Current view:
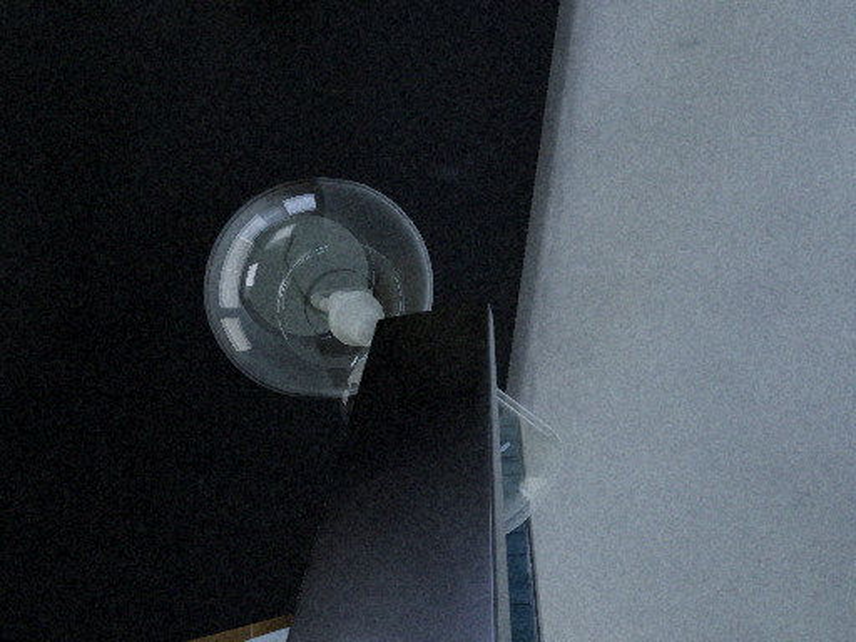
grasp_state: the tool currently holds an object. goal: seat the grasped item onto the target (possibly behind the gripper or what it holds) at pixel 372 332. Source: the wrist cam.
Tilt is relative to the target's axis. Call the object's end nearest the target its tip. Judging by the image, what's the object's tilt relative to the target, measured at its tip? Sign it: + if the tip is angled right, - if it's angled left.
-12°

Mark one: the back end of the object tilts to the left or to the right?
right

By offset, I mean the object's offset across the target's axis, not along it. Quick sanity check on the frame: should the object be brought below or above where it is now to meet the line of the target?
Above

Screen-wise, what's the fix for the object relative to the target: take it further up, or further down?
Take it further up on the screen.

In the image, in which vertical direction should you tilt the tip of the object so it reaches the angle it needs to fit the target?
Down

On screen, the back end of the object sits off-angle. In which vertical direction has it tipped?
Down

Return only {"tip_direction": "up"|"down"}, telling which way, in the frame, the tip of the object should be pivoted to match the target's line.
{"tip_direction": "down"}
